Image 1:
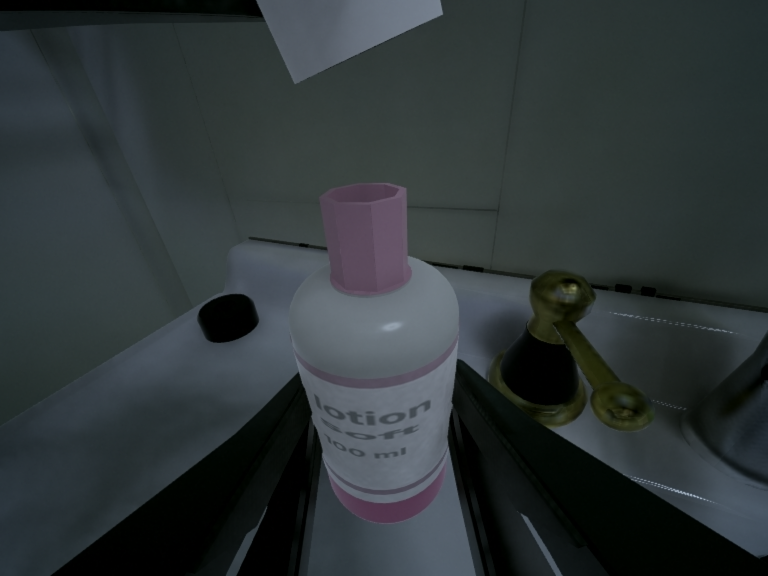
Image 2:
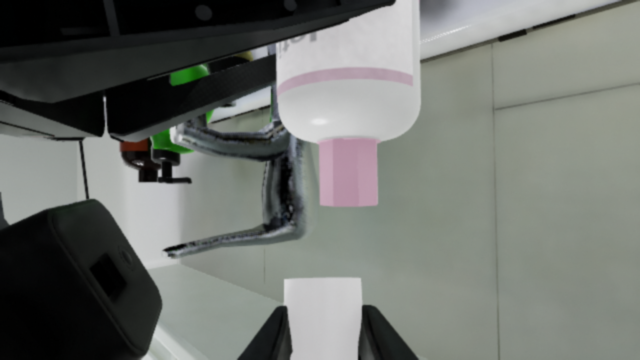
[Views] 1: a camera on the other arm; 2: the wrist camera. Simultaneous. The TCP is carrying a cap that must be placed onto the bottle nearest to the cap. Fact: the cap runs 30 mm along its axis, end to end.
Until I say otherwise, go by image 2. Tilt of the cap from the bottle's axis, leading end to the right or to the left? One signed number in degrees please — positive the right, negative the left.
-1
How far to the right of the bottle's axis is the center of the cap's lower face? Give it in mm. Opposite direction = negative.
-9
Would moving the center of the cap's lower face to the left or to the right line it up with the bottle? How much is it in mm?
right, 9 mm
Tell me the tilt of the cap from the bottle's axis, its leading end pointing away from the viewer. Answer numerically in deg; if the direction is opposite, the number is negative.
18
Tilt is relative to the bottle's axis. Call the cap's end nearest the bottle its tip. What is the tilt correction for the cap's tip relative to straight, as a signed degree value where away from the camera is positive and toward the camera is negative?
-18°
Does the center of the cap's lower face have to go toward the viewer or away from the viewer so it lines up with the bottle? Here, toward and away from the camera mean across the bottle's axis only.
away
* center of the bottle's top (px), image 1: (362, 192)
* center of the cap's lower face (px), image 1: (365, 51)
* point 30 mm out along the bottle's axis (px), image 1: (345, 4)
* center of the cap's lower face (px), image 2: (322, 278)
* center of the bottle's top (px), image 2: (349, 204)
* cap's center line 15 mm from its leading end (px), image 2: (323, 332)
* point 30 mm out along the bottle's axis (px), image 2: (351, 301)
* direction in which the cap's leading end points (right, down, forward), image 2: [-0.02, -0.95, 0.32]
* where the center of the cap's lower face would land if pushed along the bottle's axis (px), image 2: (321, 205)
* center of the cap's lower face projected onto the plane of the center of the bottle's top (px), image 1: (376, 202)
